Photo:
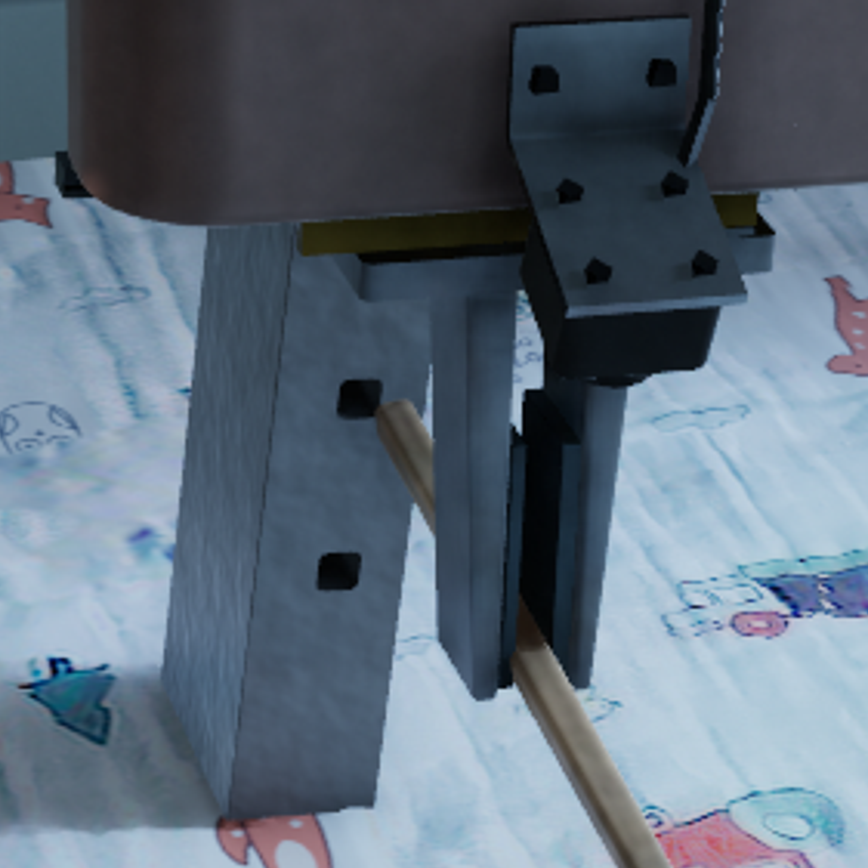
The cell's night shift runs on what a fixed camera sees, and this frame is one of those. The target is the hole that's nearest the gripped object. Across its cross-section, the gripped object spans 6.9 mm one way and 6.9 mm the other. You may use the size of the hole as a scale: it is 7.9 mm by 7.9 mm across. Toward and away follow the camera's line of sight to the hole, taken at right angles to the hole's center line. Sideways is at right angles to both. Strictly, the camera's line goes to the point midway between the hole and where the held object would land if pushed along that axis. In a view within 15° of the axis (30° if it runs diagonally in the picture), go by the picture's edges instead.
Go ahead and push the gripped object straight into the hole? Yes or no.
No. Turn the gripped object 12° clockwise, as seen from its tail end. Move the gripped object 4 mm left and 1 mm to the far side. Then push it straight in.
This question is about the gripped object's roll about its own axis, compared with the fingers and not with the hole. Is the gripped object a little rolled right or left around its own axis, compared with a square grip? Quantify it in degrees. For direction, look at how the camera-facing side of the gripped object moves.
9° left
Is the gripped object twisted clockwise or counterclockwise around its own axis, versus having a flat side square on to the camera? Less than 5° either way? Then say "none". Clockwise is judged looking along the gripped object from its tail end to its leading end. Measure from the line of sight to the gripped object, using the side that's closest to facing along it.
Clockwise
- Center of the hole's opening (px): (359, 399)
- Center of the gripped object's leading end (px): (391, 413)
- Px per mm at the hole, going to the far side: 4.8
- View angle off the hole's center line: 33°
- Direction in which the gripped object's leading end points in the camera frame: [-0.30, -0.43, 0.85]
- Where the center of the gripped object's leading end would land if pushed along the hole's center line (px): (374, 385)
